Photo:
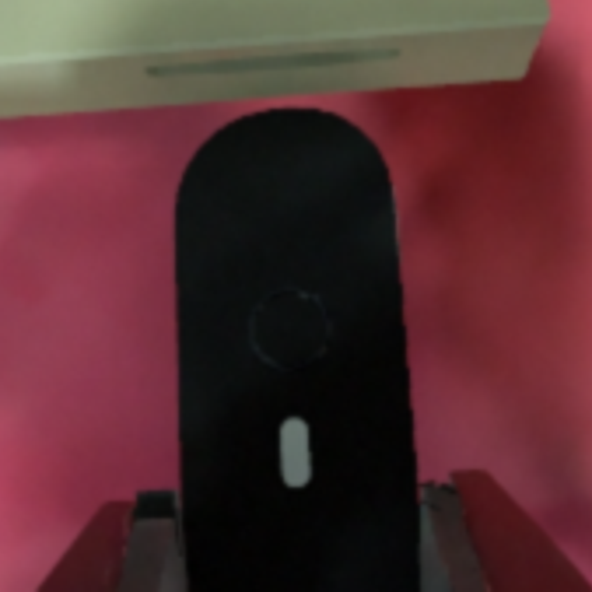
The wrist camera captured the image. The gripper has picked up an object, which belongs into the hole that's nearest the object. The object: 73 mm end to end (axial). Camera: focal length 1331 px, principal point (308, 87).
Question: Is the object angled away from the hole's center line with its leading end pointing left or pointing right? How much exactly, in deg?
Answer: Right, 1.1 degrees

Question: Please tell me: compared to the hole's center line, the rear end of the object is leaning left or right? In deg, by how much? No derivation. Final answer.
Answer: Left, 1.1 degrees

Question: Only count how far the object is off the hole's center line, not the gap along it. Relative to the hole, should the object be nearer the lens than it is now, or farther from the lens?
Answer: Nearer

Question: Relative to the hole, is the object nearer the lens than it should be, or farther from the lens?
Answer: Farther

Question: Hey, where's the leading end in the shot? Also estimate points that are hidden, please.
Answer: (278, 110)

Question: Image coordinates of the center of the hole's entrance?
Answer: (273, 62)

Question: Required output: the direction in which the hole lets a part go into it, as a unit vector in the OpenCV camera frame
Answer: [-0.08, -0.94, 0.32]

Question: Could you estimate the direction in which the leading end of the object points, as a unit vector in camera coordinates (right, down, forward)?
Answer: [-0.06, -0.93, 0.35]

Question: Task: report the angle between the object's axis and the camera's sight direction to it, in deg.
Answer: 70.1 degrees

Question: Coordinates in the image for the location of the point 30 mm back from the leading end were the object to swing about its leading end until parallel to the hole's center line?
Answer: (307, 500)

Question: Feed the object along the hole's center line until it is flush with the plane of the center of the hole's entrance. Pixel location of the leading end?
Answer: (277, 97)

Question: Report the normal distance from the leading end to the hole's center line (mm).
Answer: 8.3 mm

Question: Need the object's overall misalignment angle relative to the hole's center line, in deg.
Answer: 2.2 degrees
